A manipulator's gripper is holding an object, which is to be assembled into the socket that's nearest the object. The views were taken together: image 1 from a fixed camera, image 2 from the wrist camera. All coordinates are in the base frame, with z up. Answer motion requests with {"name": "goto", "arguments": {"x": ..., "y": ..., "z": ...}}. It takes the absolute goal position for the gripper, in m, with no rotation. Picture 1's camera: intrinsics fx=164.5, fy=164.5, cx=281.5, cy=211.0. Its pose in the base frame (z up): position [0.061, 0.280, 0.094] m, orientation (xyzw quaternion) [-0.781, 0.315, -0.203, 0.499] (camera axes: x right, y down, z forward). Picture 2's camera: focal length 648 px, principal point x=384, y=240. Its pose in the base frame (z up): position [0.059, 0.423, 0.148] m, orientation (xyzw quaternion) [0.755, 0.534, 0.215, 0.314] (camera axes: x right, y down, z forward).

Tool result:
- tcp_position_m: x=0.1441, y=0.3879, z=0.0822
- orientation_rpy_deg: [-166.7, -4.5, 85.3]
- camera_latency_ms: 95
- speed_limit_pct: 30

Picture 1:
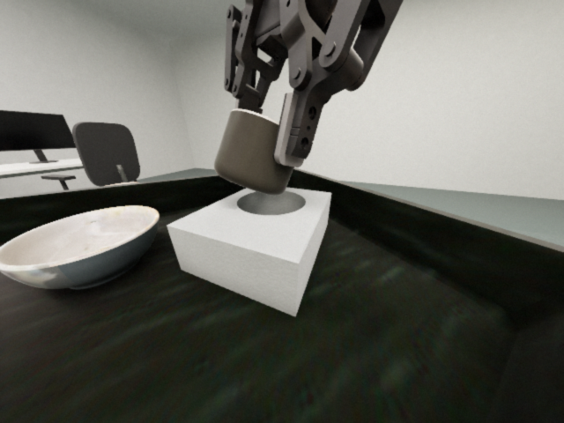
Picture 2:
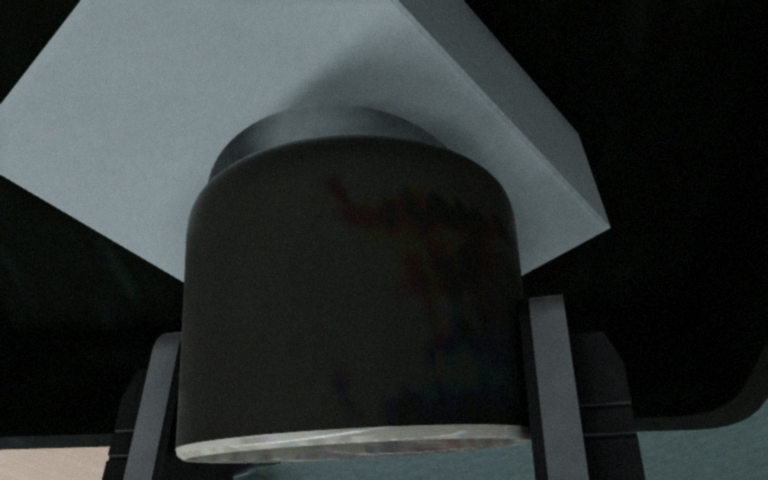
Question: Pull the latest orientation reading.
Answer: [-166.7, -4.5, 85.3]
